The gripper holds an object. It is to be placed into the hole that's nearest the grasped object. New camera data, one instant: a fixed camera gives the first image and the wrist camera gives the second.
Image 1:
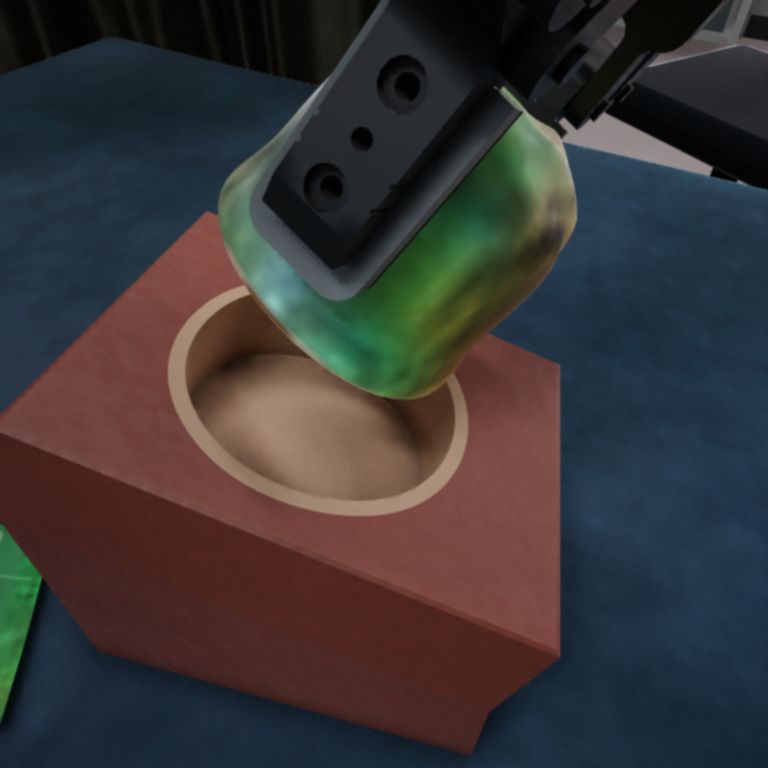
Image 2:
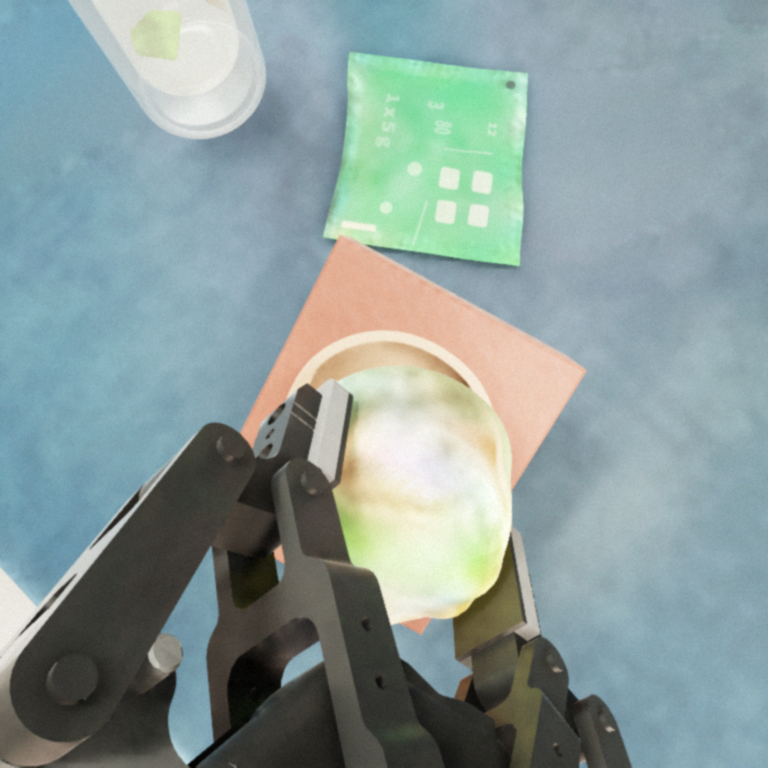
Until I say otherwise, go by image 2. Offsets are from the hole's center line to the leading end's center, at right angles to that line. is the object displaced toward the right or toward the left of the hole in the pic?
toward the right
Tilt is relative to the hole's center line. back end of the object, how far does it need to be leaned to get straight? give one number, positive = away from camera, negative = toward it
-23°
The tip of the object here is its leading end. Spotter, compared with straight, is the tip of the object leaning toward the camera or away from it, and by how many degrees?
Toward the camera, 23°
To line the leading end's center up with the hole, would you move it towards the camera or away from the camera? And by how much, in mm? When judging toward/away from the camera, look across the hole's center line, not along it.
4.4 mm away
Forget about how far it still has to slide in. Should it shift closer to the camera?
No
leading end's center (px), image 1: (336, 287)
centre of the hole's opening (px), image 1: (328, 380)
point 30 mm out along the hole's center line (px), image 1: (370, 279)
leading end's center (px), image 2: (404, 445)
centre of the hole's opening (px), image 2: (387, 435)
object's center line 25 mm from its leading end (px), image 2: (397, 506)
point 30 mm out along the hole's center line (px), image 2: (381, 465)
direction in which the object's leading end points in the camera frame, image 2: [0.09, -0.57, 0.82]
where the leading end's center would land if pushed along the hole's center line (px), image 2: (406, 425)
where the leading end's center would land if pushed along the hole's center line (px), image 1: (309, 360)
